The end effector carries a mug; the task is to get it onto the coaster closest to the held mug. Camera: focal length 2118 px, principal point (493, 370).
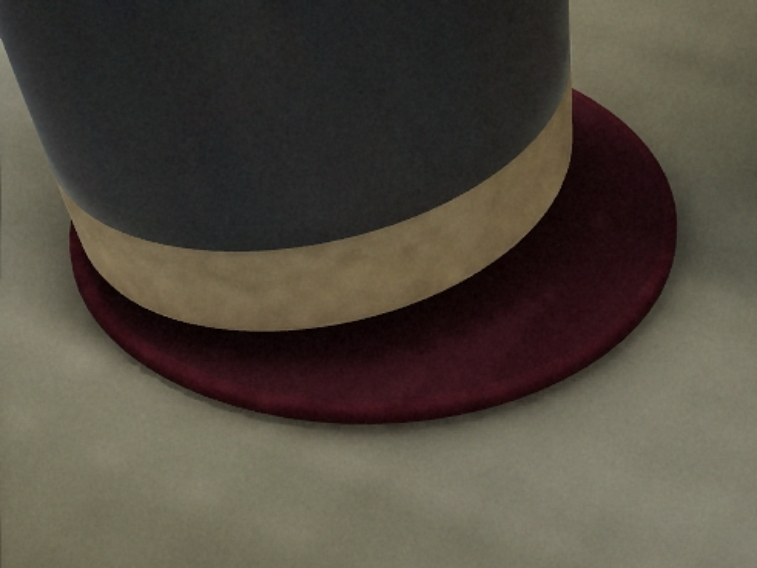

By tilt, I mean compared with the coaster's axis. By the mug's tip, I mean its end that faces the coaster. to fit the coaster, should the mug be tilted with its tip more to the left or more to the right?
left
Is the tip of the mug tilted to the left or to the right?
The tip is tilted to the right.
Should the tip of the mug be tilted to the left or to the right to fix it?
The tip should be tilted to the left.
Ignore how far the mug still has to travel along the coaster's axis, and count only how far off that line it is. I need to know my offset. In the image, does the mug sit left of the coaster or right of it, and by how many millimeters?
Left of it, 7.2 mm
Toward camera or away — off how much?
1.6 mm away from the camera.
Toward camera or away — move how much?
1.6 mm toward the camera.
